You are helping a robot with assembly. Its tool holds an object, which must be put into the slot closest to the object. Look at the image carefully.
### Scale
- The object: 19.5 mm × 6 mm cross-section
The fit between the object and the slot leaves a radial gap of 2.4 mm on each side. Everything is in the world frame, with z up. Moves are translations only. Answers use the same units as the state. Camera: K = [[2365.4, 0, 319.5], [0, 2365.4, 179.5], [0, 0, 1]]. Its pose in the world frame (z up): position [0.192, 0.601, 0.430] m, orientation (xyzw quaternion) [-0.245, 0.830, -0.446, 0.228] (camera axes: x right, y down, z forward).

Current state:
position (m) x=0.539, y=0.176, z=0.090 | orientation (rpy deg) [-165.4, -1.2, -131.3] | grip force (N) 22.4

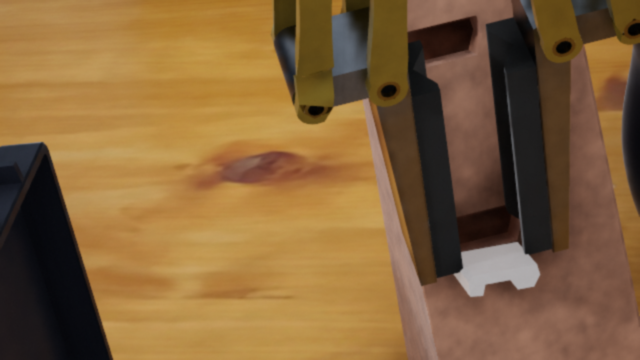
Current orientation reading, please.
[-165.4, -1.2, -131.3]

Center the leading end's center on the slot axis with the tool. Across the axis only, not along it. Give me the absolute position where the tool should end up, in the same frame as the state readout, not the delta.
x=0.539, y=0.174, z=0.095
